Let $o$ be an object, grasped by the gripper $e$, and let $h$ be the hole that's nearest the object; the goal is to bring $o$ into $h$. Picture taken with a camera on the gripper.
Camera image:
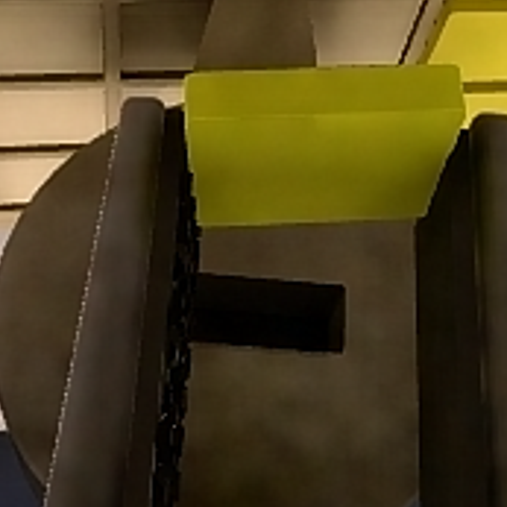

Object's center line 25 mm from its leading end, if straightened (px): x=351, y=84
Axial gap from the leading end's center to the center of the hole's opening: 46 mm
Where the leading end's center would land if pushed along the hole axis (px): x=264, y=336
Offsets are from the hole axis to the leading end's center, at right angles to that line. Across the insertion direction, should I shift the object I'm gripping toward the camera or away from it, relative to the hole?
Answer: I should shift it away from the camera.
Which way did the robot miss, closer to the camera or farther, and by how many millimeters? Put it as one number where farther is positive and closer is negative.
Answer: -3 mm
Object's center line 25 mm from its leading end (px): x=325, y=91
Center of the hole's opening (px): x=240, y=310
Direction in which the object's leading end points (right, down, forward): [-0.05, 0.47, 0.88]
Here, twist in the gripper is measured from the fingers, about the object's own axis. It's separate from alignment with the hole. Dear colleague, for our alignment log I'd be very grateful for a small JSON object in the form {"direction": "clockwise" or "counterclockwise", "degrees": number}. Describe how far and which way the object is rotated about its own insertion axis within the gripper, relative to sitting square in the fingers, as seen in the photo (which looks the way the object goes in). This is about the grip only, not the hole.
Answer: {"direction": "counterclockwise", "degrees": 6}
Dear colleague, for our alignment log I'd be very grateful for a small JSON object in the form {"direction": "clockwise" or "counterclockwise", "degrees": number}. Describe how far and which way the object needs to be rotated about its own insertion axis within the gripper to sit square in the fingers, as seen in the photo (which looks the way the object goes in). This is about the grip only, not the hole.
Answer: {"direction": "clockwise", "degrees": 6}
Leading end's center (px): x=310, y=202
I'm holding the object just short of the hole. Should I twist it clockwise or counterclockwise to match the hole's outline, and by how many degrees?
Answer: Clockwise, 6 degrees.
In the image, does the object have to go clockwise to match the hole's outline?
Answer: Yes.
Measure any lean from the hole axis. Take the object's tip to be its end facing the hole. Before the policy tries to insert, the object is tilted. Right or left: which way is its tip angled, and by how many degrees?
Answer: Right, 5 degrees
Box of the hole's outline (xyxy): [130, 267, 345, 353]
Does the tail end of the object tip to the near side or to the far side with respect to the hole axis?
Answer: Near side
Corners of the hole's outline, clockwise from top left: x=139, y=267, x=345, y=285, x=344, y=353, x=130, y=336
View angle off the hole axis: 20°
